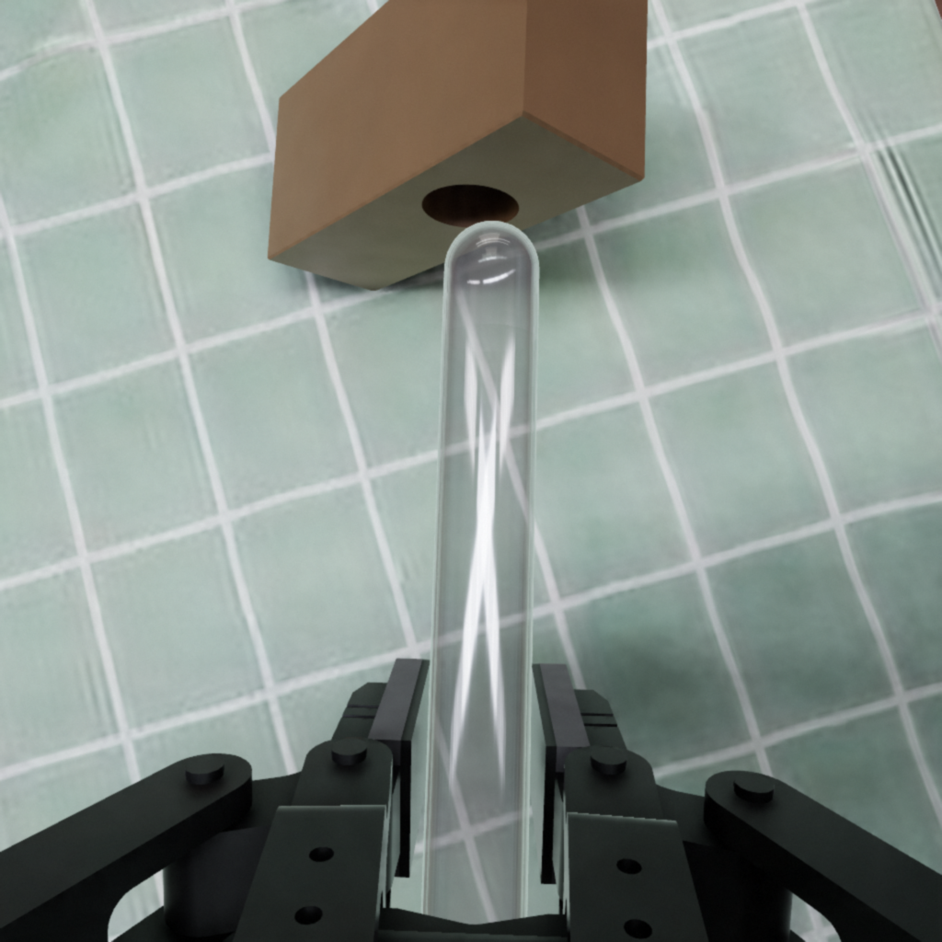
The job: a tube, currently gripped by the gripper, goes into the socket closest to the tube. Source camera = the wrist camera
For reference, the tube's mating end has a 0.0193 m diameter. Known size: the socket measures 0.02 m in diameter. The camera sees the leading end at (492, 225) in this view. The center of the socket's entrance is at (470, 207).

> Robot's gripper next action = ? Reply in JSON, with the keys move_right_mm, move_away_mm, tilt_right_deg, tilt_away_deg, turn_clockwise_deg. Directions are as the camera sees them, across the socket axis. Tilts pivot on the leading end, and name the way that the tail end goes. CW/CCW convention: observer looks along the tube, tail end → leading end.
{"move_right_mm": -4.8, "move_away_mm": 0.2, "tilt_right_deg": -1, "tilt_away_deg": 2, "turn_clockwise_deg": 0}

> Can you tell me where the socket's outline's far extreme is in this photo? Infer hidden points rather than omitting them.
(470, 227)

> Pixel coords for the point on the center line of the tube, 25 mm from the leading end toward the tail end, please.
(489, 343)

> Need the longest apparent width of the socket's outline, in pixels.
97

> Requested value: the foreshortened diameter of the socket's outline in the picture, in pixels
43

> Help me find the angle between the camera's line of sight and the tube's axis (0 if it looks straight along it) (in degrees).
65

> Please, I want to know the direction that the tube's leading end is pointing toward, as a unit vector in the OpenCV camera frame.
[0.03, -0.99, 0.14]

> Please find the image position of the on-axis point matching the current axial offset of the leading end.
(469, 225)

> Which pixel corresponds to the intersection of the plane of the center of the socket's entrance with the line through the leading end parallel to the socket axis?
(493, 208)
